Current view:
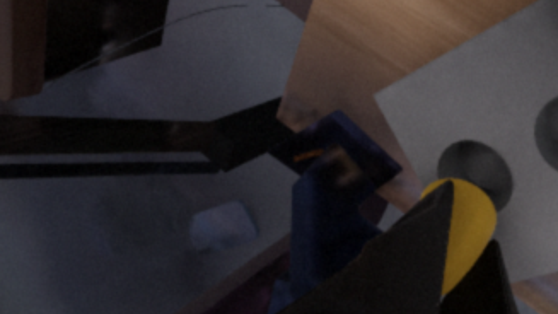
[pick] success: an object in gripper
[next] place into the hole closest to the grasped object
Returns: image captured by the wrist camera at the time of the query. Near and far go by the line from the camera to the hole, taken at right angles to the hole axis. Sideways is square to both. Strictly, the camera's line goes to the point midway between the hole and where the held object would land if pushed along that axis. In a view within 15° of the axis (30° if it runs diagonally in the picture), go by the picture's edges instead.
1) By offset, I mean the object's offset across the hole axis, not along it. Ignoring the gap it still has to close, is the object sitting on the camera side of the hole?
No
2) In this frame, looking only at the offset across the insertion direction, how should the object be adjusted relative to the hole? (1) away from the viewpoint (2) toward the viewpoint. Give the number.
2
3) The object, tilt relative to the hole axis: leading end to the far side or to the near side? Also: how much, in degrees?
Near side, 1°
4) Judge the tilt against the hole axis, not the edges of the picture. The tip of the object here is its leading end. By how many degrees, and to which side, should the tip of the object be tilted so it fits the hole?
10° to the right
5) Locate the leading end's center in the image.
(457,211)
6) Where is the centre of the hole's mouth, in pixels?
(473,178)
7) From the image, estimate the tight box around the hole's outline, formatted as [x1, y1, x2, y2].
[437, 140, 512, 216]
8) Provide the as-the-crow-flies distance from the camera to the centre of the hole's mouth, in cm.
17.1 cm
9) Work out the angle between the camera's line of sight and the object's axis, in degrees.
44°
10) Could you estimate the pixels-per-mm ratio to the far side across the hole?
2.0
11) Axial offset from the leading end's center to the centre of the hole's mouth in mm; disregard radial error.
7.4 mm
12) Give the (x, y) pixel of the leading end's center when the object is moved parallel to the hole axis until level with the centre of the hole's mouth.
(465,201)
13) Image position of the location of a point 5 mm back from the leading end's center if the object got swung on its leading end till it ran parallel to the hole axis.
(452,218)
